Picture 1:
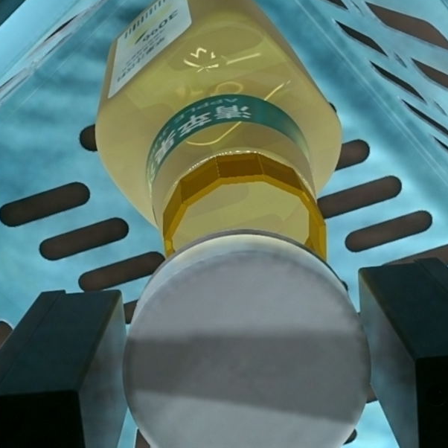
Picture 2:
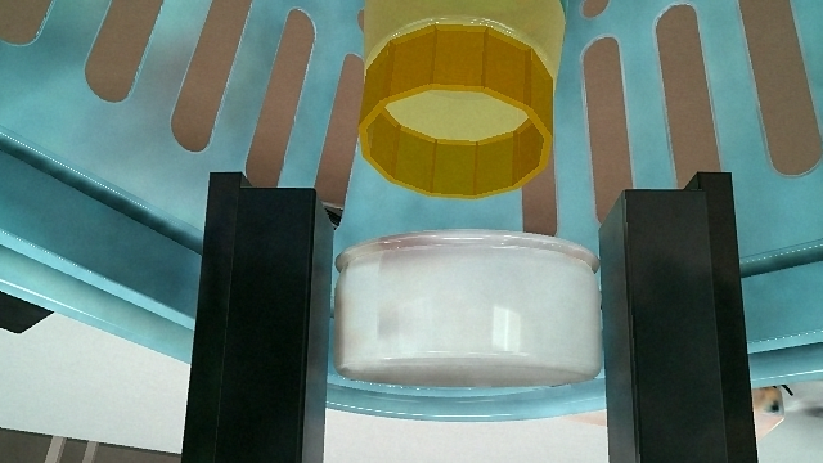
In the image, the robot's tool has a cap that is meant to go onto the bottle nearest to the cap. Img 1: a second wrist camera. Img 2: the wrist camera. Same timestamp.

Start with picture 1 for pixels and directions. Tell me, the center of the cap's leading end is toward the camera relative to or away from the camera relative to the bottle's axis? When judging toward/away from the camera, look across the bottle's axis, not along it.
away

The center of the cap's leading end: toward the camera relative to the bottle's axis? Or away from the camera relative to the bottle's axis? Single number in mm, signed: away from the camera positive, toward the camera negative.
4

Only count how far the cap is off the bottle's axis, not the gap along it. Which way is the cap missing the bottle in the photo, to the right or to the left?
It's missing it to the left.

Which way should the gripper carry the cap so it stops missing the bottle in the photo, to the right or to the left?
It should carry it to the right.

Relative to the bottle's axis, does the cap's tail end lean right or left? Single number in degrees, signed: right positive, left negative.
-1.7

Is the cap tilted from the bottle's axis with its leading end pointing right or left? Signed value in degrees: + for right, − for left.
1.7

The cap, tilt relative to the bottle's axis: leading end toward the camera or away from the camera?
away

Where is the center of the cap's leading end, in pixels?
[244, 339]

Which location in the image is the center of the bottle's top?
[246, 251]

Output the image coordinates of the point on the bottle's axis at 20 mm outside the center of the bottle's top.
[258, 302]

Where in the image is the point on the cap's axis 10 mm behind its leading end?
[245, 359]

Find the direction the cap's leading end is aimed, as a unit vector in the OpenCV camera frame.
[0.00, -0.16, 0.99]

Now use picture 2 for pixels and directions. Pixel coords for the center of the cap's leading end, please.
[465, 263]

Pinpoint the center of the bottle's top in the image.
[454, 147]

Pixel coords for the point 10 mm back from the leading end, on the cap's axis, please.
[465, 329]

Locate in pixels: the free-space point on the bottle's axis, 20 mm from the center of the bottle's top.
[446, 250]

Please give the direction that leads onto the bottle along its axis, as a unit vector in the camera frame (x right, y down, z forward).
[0.09, -0.86, 0.50]

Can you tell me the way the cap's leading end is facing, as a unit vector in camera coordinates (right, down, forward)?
[0.02, -0.96, 0.26]

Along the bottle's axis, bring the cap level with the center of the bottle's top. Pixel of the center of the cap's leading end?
[473, 132]

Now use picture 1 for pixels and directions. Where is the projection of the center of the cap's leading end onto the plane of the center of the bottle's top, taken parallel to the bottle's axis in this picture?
[232, 272]
